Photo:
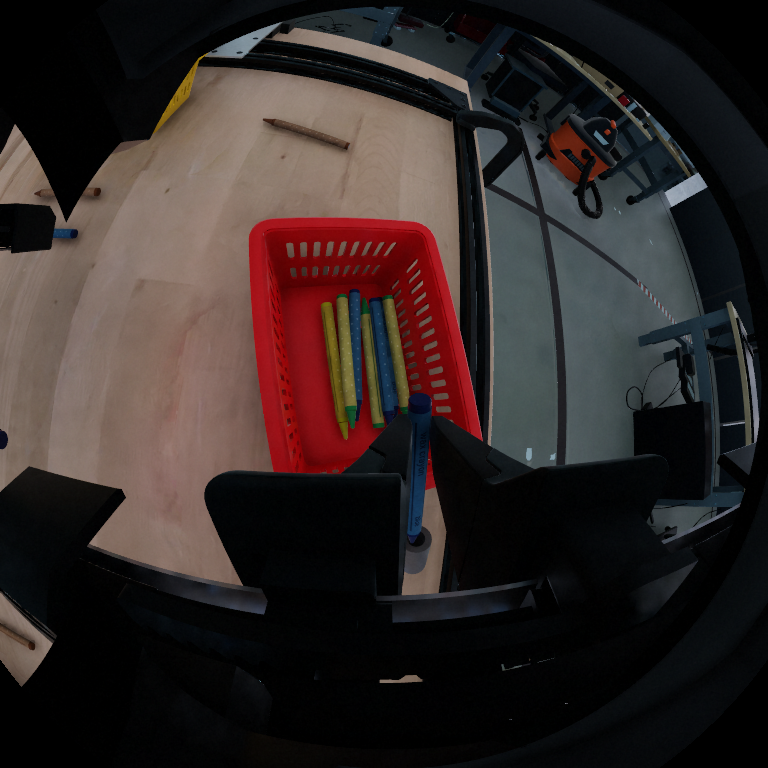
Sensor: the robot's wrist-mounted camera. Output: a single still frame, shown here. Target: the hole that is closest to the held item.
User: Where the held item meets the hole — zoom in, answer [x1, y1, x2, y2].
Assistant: [370, 500, 470, 600]
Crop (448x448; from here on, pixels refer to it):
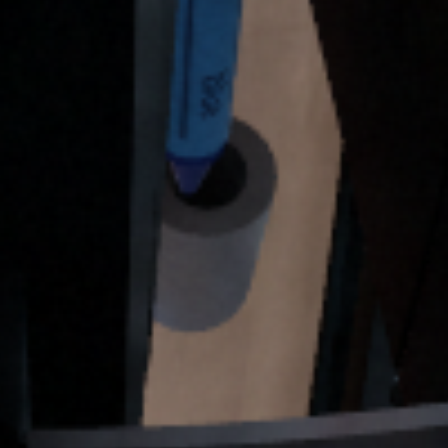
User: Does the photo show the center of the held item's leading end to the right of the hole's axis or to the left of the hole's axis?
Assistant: left
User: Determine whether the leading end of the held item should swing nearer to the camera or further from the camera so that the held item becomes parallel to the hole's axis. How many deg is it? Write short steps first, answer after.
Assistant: Leading end at (188, 187)
30 mm back along its center line: (198, 46)
If it were straight, that would be at (202, 74)
The difference has a component of 27.8 px further from the camera
At about 8.71 px/mm, that's 27.8 / 8.71 = 3.2 mm
Its rear end leans asin(3.2 / 30) = 6° that way, so its leading end points nearer to the camera
So: 6° further
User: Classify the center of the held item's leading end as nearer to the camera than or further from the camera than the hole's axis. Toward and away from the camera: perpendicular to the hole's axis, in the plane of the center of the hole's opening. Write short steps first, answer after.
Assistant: Leading end at (188, 187), hole at (207, 172)
Gap along the axis ≈ 1.8 mm
Pushed straight in, it lands at (187, 193)
Its miss has a component of 22.4 px nearer to the camera
Scale that way ≈ 7.61 px/mm
Offset = 22.4 / 7.61 = 2.9 mm
So: nearer
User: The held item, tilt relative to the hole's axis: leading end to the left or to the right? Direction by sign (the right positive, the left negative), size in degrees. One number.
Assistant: +1
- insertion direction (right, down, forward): [0.03, 0.77, 0.64]
